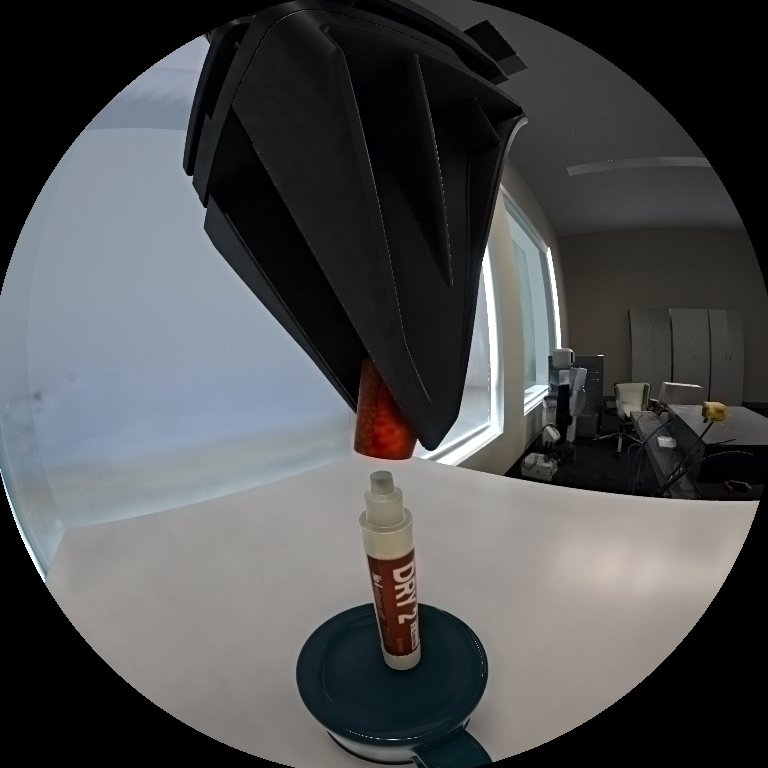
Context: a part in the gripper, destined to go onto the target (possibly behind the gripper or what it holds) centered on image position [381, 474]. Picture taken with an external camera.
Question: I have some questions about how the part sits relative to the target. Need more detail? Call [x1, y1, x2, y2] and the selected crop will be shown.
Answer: [280, 330, 510, 560]
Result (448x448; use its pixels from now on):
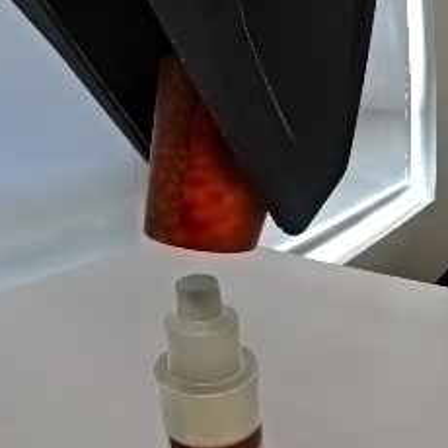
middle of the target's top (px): (197, 281)
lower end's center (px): (200, 240)
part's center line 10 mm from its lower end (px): (211, 161)
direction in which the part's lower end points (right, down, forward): [-0.14, 0.99, -0.08]
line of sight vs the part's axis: 80.0°
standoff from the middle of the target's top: 11.0 mm
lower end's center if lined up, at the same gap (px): (192, 213)
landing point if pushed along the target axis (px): (205, 316)
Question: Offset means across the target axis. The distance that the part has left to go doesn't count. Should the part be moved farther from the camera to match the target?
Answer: Yes
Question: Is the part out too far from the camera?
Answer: No
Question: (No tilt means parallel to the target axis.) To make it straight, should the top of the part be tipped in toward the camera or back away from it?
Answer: It should be tipped 9.9 degrees in toward the camera.
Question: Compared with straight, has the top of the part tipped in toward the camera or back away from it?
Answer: It has tipped 9.9 degrees back away from the camera.
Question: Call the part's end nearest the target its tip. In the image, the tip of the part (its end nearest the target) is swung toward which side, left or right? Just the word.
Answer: left
